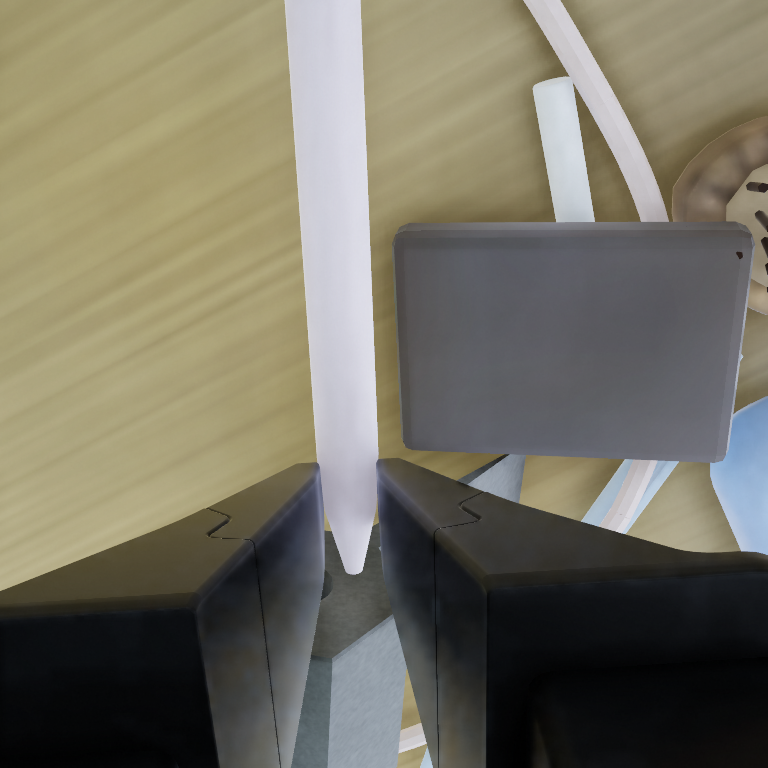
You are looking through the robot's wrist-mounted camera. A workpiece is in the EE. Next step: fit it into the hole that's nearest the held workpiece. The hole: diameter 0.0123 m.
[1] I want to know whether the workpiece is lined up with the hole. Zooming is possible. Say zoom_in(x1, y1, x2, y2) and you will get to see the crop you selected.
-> zoom_in(160, 378, 550, 768)
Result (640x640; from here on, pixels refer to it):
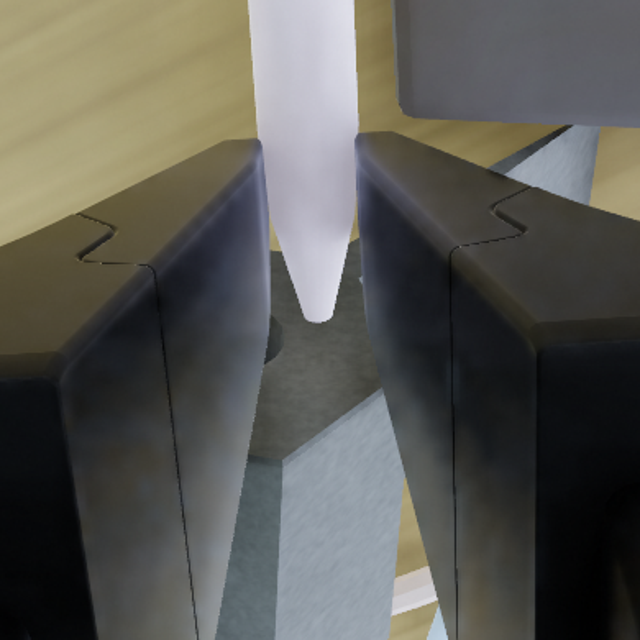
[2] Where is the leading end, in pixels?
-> (318, 314)
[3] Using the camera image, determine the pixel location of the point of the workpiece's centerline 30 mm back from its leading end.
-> (304, 54)
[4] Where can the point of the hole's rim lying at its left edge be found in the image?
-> (172, 335)
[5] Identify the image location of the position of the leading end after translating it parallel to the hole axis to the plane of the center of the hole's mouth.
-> (314, 378)
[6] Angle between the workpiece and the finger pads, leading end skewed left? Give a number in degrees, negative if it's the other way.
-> 0.5
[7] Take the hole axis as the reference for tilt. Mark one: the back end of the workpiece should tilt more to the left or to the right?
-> right
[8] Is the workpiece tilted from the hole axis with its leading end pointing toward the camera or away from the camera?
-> toward
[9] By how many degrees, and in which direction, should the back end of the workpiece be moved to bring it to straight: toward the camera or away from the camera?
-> 1.7°, toward the camera
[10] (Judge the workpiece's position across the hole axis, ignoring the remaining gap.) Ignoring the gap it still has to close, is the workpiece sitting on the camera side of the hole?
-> Yes
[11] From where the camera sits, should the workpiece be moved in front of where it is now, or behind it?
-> behind
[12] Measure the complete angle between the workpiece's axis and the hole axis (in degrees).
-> 5.5°
